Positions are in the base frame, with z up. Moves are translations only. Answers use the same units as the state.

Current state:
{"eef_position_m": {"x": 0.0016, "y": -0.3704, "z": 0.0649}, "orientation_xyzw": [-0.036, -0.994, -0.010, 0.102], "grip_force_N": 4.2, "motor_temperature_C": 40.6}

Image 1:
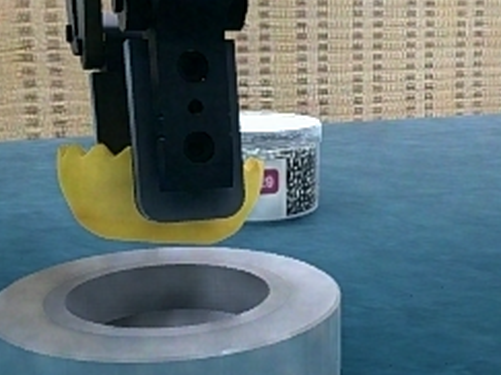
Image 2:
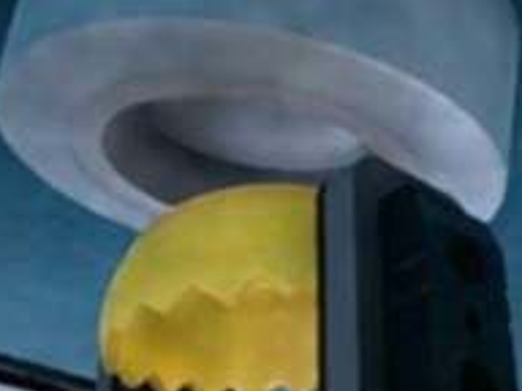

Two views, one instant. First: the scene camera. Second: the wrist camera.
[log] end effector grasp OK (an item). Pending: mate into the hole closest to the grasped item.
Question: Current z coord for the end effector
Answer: 0.0649 m
